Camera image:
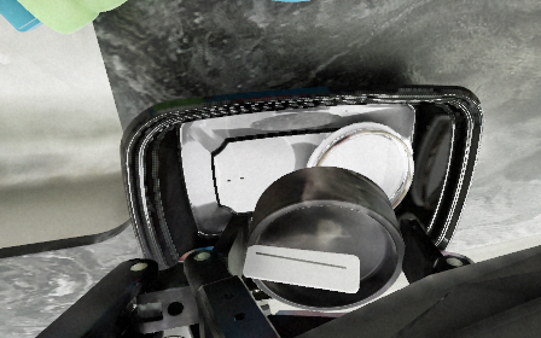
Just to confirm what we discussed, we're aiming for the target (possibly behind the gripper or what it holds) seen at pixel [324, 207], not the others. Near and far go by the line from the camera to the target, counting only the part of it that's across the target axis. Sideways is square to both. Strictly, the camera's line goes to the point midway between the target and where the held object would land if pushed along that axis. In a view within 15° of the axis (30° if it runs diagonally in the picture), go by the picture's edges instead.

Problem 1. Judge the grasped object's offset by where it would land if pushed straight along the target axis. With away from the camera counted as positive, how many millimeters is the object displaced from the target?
-17 mm

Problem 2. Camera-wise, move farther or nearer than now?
Farther

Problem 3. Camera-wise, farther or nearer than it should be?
Nearer

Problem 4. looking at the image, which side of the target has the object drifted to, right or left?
left

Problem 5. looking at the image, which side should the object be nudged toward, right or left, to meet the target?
right

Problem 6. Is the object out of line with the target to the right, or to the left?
left

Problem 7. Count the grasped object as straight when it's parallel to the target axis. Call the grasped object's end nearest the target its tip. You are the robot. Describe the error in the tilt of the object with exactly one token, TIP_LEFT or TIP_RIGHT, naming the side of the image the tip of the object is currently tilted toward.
TIP_RIGHT

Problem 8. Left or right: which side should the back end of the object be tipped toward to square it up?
Right
